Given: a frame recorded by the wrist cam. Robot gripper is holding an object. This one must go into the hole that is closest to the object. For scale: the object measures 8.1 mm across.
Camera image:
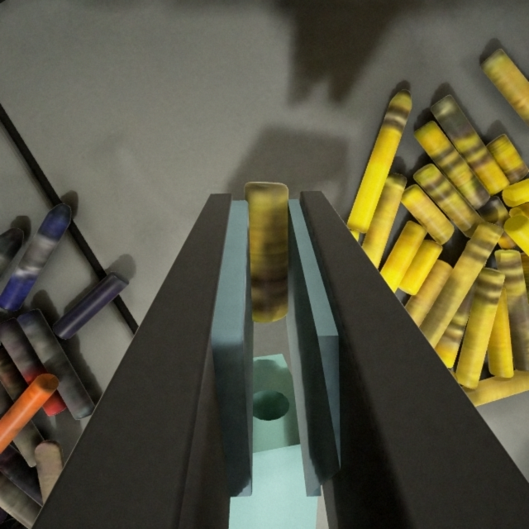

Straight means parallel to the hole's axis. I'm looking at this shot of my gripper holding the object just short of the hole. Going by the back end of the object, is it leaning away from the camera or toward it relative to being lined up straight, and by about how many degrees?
Away from the camera, 6°
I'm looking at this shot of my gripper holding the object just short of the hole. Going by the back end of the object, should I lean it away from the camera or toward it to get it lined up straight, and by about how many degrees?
Toward the camera, 6°
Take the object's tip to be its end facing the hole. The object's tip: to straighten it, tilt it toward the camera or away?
Away, by 6°.
